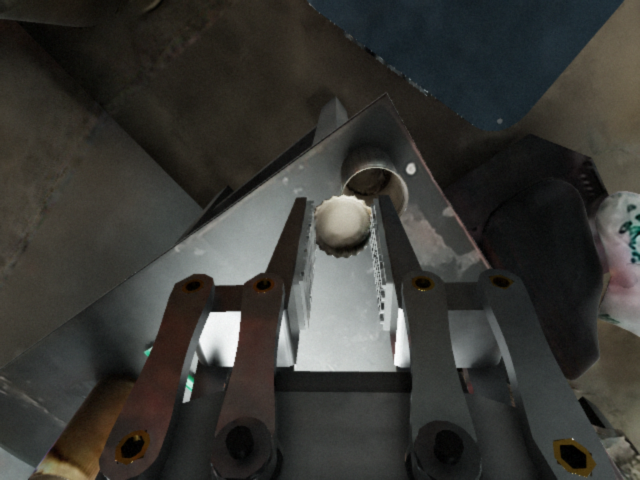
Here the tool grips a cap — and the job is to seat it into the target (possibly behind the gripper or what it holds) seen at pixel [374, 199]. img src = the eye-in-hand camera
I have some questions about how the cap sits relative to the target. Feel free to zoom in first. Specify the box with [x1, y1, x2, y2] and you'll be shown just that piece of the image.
[240, 100, 440, 300]
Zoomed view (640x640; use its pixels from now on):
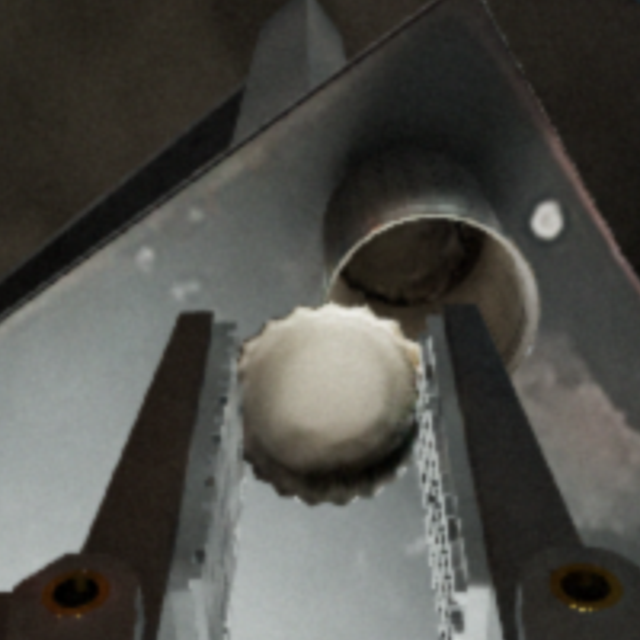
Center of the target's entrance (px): (428, 319)
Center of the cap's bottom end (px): (329, 392)
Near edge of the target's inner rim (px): (413, 216)
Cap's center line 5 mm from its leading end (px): (329, 405)
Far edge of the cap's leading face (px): (345, 475)
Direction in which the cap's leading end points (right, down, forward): [0.06, -0.40, 0.92]
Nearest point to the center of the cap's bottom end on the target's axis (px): (458, 428)
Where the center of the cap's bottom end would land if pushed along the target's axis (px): (324, 289)
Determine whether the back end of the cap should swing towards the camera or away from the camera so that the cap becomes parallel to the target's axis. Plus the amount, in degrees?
4 degrees away
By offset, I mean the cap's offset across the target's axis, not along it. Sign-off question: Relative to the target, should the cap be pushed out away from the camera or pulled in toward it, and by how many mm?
Out away from the camera, 8.8 mm
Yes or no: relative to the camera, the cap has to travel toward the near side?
No
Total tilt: 4 degrees
